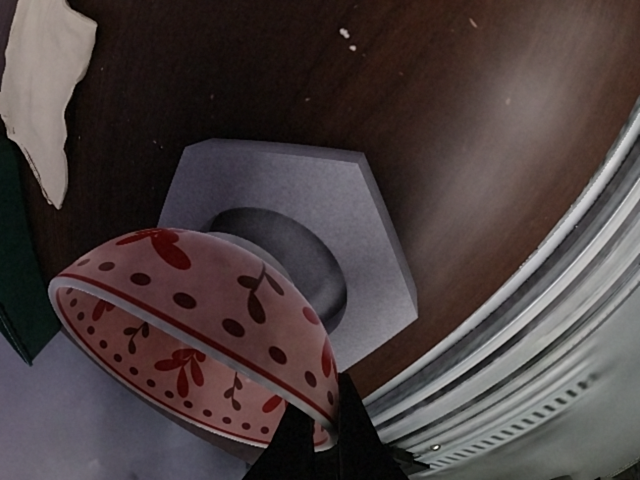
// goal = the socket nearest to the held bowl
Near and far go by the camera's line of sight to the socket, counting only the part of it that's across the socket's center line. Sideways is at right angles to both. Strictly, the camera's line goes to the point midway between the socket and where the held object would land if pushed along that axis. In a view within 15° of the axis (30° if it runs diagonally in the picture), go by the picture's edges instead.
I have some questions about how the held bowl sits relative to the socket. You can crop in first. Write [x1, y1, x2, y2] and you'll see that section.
[100, 140, 430, 470]
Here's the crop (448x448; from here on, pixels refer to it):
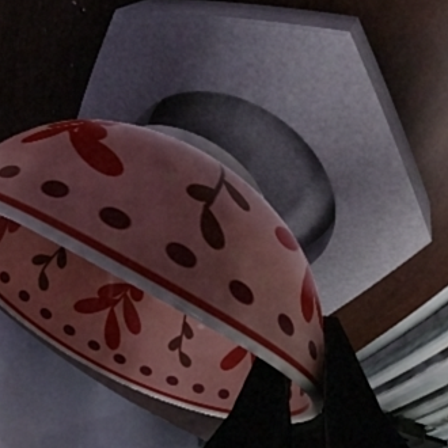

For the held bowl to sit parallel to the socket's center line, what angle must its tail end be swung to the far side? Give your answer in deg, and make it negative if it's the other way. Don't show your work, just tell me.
-9
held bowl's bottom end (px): x=185, y=192
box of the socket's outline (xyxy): [125, 91, 335, 280]
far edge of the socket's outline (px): x=178, y=253
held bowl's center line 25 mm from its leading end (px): x=152, y=253
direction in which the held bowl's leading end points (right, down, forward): [0.22, -0.62, 0.75]
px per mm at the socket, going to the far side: 2.1
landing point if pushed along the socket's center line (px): x=194, y=180
